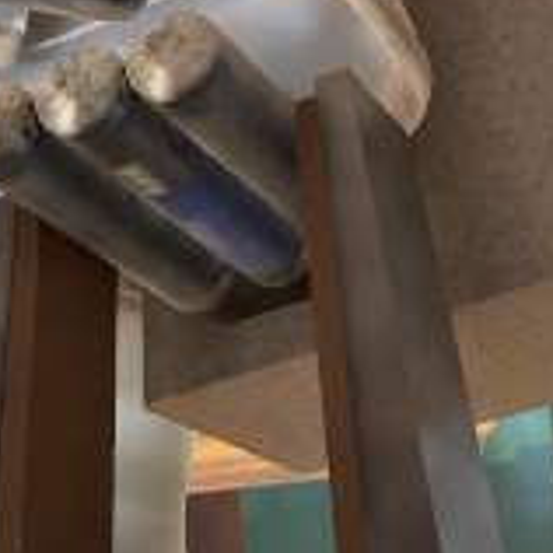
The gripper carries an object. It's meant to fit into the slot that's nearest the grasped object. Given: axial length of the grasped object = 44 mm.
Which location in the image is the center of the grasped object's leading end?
[283, 250]
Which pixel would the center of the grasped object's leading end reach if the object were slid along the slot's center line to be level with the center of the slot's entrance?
[332, 283]
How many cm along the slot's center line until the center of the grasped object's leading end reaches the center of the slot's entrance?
1.3 cm
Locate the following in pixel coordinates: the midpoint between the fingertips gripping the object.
[200, 175]
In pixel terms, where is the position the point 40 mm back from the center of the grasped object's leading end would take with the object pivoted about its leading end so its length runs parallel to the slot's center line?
[84, 117]
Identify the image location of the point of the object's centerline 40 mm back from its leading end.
[94, 101]
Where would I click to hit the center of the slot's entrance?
[301, 259]
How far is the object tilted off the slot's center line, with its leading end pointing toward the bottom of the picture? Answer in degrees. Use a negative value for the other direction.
+2
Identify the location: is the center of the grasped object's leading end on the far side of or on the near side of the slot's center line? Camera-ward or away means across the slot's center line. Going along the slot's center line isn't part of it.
Near side
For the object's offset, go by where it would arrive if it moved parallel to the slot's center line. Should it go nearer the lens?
No
